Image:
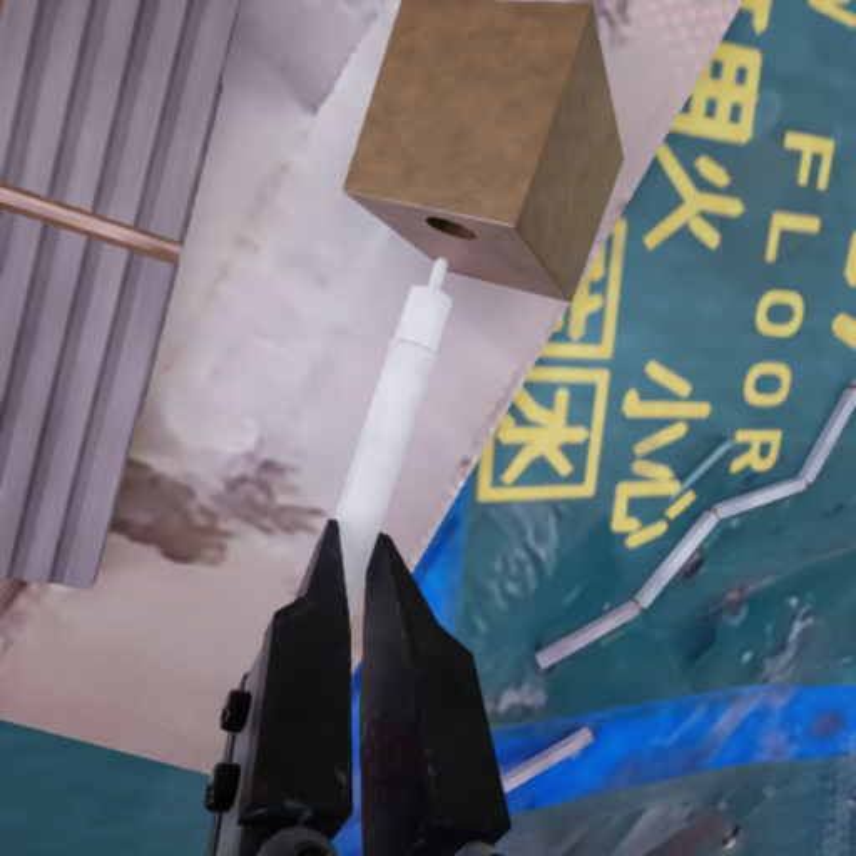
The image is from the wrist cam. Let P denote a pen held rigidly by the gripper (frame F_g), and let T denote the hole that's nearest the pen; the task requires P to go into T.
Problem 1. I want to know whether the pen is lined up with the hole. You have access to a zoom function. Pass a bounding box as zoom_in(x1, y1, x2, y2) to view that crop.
zoom_in(290, 150, 600, 460)
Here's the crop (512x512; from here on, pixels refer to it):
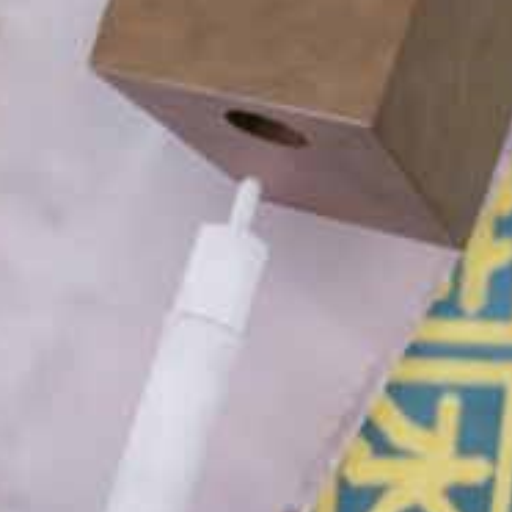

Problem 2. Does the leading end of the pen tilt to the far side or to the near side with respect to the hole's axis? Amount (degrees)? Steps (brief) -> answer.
If it were straight, the pen would be seen about 80° from end-on
It's seen about 70° from end-on
Its rear end leans 80 - 70 = 10° to the near side, so its leading end points to the far side
Final answer: 10 deg to the far side

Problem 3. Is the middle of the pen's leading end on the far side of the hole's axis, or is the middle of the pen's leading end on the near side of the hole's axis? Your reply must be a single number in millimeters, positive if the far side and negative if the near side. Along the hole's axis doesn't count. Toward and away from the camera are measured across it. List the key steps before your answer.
Leading end at [253, 178], hole at [267, 129]
Gap along the axis ≈ 7.7 mm
Pushed straight in, it lands at [272, 122]
Its miss has a component of 9.2 px to the near side
Scale that way ≈ 1.85 px/mm
Offset = 9.2 / 1.85 = 5.0 mm
Final answer: -5.0
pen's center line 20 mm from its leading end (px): [207, 321]
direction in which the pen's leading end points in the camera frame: [0.31, -0.95, 0.05]
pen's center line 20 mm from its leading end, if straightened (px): [205, 323]
